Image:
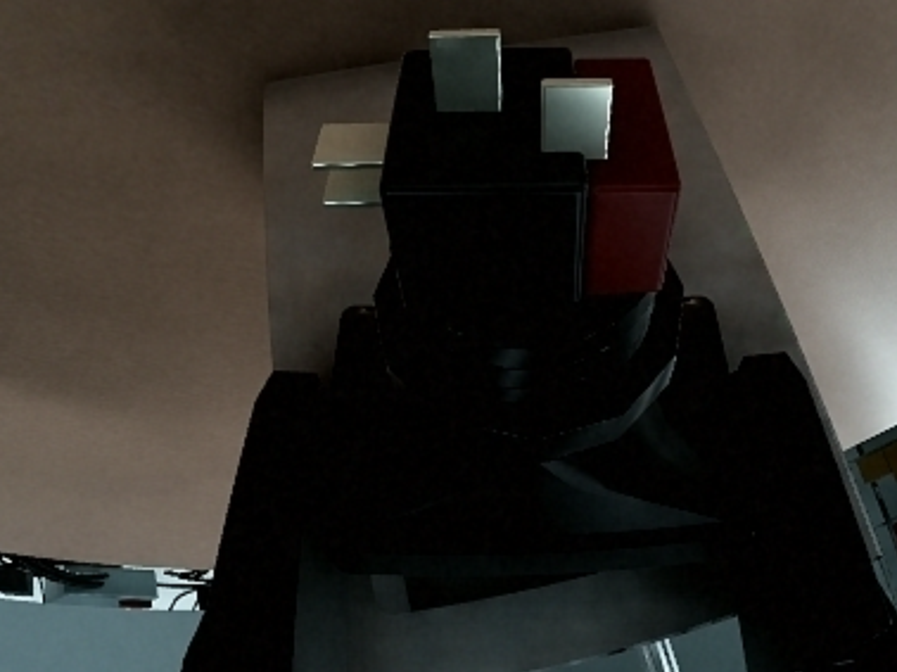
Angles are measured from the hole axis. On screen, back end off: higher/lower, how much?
Higher, 10.6°

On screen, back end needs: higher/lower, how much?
Lower, 10.6°

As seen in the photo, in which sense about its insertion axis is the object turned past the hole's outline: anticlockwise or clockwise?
clockwise

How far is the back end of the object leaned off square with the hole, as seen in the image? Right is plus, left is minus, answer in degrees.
-2.2°

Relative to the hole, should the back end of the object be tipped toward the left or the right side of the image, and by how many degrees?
Toward the right side, 2.2 degrees
